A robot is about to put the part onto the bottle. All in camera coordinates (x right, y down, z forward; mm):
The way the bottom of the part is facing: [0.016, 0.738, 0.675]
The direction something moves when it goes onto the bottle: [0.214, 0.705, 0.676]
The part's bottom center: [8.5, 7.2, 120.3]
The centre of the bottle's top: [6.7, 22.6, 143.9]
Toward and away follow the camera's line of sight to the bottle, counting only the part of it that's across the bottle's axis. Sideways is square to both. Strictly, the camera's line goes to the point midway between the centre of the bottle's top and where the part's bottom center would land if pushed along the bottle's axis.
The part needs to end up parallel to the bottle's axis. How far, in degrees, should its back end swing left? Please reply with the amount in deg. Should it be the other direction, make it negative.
12

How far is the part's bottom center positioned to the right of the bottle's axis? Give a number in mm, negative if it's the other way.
6.5

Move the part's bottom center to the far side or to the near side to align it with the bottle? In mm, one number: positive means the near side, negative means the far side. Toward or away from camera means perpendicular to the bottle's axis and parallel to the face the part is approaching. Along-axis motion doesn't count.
-7.6
